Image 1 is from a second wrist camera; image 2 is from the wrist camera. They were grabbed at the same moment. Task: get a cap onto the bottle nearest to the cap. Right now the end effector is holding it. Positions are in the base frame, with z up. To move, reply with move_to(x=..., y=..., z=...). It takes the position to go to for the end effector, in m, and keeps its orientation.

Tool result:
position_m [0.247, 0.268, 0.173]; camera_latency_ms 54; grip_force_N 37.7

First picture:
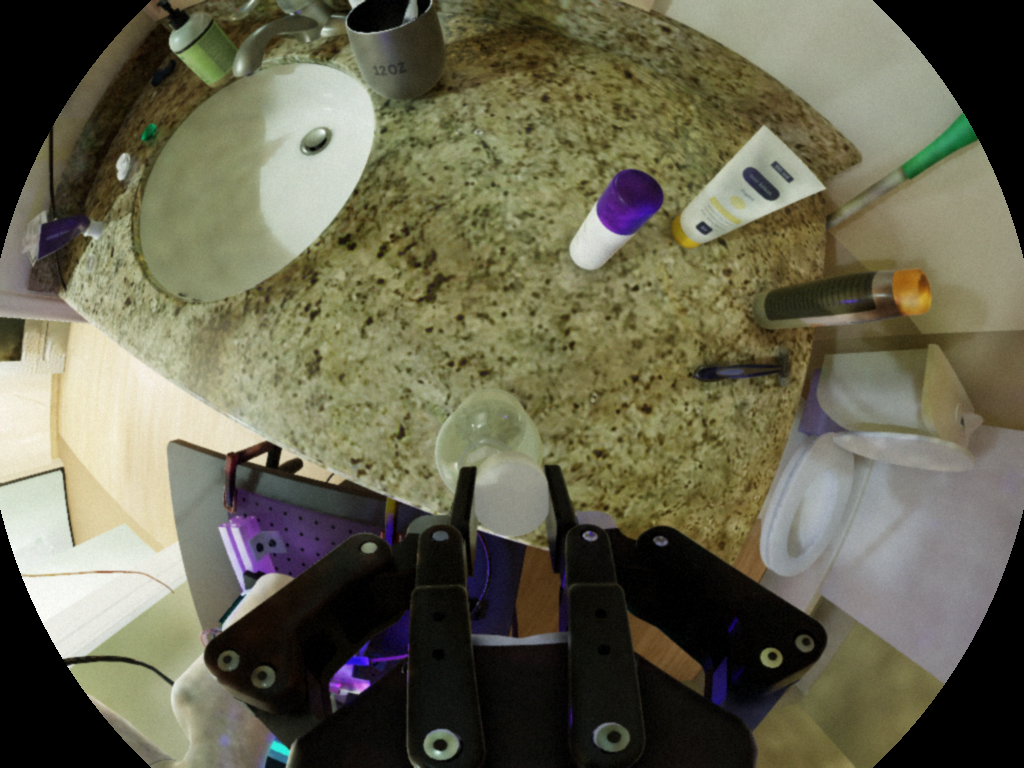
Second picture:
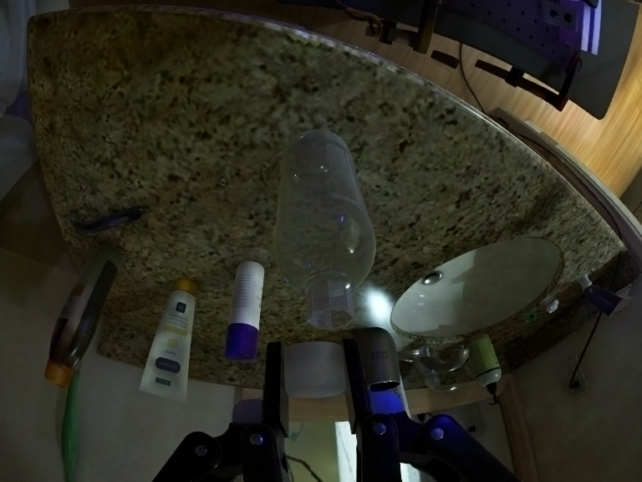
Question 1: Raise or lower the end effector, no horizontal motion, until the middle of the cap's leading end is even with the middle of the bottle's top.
move_to(x=0.247, y=0.268, z=0.158)
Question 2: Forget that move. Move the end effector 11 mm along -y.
move_to(x=0.247, y=0.257, z=0.173)
